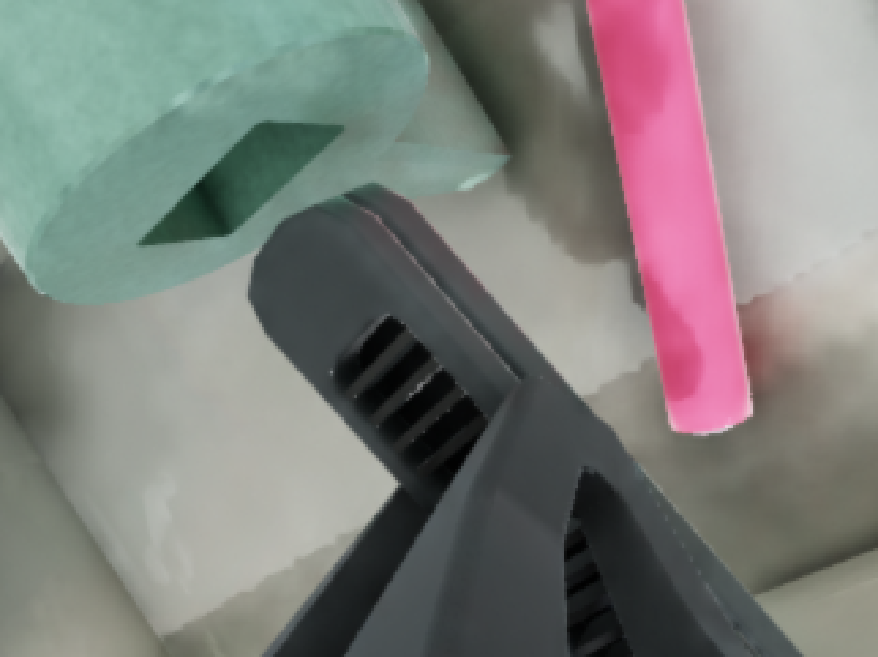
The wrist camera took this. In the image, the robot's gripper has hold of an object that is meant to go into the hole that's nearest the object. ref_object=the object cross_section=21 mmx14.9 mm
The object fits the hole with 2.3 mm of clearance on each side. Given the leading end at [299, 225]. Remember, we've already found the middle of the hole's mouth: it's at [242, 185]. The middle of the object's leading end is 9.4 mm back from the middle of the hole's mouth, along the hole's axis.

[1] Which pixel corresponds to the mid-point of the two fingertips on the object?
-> [502, 455]
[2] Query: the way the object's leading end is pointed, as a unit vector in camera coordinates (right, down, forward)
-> [-0.66, -0.75, -0.09]
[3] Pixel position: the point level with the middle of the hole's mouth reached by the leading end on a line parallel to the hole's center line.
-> [259, 160]
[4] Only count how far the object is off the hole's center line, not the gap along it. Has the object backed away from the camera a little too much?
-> No
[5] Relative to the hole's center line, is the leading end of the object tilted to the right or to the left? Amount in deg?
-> 10° left
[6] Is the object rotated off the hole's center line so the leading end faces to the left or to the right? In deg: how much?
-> 10° left
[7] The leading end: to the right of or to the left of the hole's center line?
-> Right
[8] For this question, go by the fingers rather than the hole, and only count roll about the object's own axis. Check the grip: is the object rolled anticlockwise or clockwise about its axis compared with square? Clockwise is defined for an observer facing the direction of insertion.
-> Anticlockwise
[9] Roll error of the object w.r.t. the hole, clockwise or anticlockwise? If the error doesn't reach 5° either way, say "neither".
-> Anticlockwise
